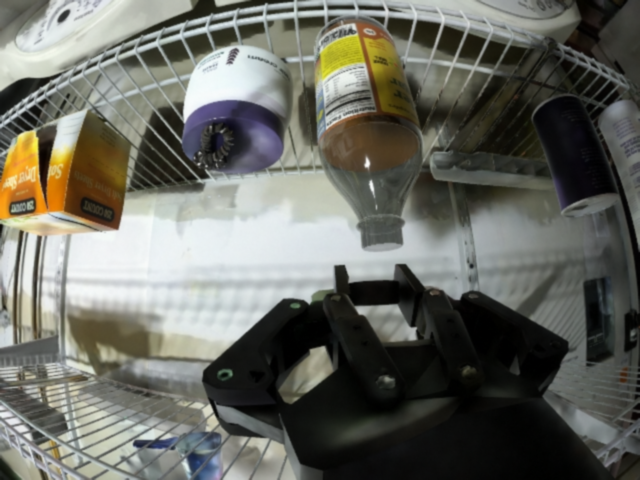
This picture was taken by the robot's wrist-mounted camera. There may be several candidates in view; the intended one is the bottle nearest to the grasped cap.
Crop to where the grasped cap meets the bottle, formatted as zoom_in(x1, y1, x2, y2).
zoom_in(310, 220, 430, 340)
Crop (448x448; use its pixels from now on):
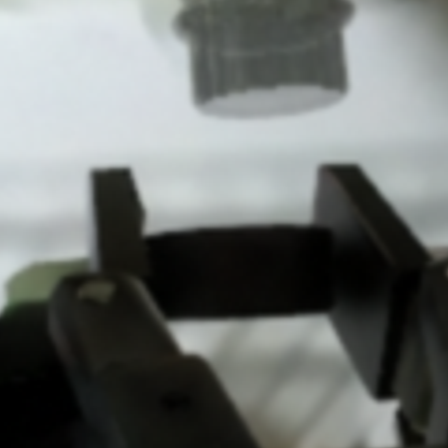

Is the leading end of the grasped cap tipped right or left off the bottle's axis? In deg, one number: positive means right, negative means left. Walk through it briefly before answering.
Leading end at (235, 235)
10 mm back along its center line: (238, 300)
If it were straight, that would be at (238, 300)
The difference has a component of 0.7 px left
At about 6.53 px/mm, that's 0.7 / 6.53 = 0.1 mm
Its tail end leans asin(0.1 / 10) = 1° that way, so its leading end points right
=> 1
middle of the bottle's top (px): (270, 104)
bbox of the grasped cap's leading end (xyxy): [137, 223, 332, 245]
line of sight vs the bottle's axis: 78°
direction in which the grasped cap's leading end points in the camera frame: [-0.01, -0.97, 0.25]
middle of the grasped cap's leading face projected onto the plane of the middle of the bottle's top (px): (228, 110)
